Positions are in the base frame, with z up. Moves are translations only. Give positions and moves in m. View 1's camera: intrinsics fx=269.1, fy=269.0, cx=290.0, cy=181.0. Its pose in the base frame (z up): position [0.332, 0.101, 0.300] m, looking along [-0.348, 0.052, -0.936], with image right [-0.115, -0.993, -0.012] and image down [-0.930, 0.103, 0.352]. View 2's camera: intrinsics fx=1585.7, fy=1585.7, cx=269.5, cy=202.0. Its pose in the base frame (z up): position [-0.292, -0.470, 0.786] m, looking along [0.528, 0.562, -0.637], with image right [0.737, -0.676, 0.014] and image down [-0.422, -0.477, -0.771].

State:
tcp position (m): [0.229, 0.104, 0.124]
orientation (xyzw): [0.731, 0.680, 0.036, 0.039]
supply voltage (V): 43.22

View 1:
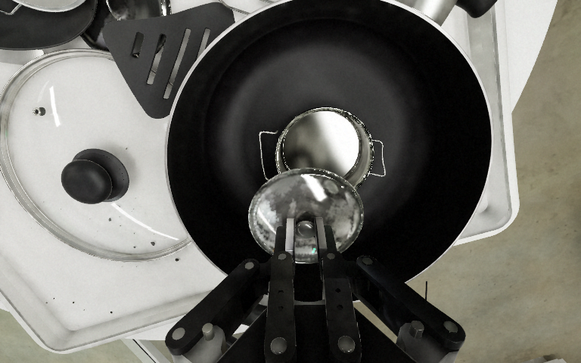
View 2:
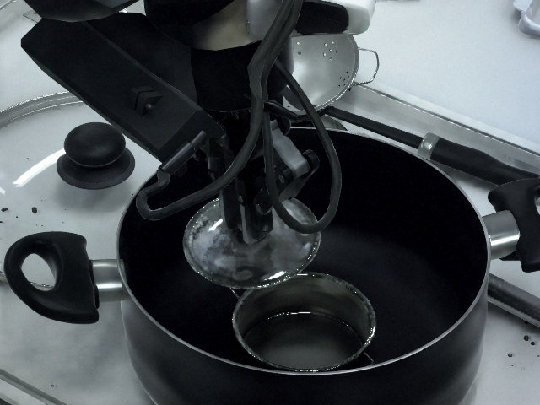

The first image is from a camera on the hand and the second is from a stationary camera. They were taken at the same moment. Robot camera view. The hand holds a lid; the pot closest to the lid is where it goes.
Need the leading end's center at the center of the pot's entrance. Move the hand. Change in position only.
[0.028, -0.019, -0.005]

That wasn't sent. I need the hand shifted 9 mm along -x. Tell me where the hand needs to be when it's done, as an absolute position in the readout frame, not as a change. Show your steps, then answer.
Now at [0.229, 0.104, 0.124]
Move by [-0.009, 0.000, 0.000]
x: 0.229 - 0.009 = 0.220
y: 0.104 + 0.000 = 0.104
z: 0.124 + 0.000 = 0.124
Answer: [0.220, 0.104, 0.124]
